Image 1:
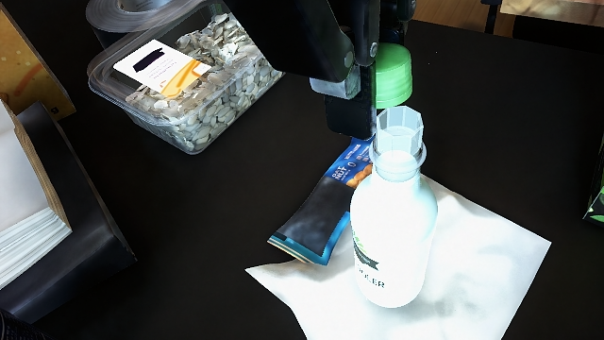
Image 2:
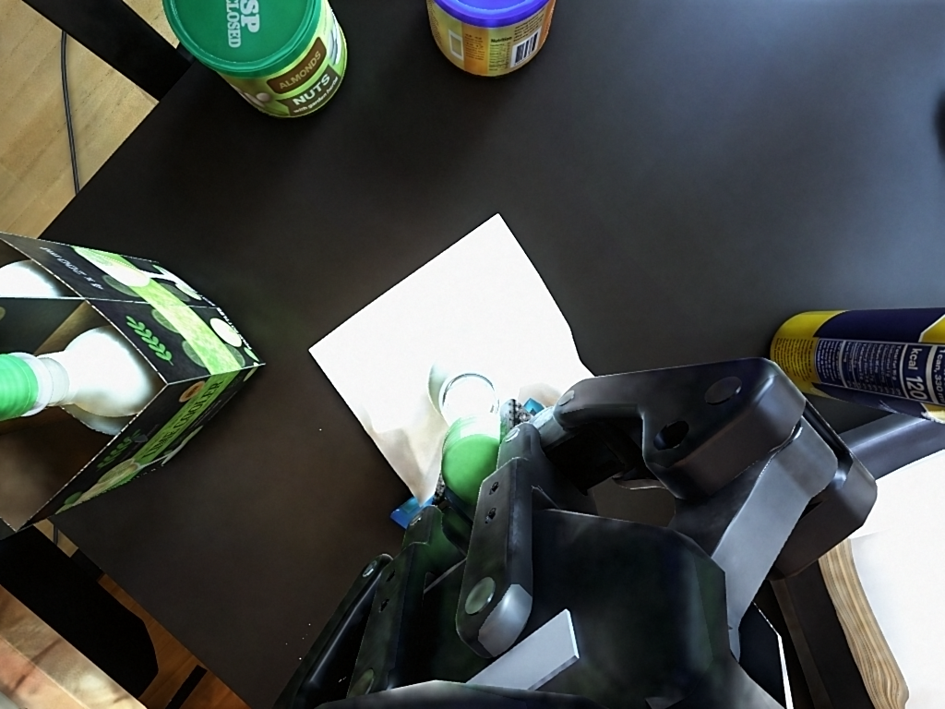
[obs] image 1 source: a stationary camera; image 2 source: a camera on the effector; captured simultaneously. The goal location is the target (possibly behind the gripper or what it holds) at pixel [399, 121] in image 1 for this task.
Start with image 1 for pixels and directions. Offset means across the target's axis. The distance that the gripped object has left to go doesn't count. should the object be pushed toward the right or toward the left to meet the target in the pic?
toward the right
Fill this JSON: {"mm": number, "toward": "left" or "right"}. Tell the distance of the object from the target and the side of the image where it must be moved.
{"mm": 8.1, "toward": "right"}
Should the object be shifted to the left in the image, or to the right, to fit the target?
It should be shifted to the right.
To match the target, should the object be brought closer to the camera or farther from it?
Closer
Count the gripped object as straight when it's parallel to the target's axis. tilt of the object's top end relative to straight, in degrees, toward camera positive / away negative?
-9°
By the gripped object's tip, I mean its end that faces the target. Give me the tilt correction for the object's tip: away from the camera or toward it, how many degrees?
Away from the camera, 9°
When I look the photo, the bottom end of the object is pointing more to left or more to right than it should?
right
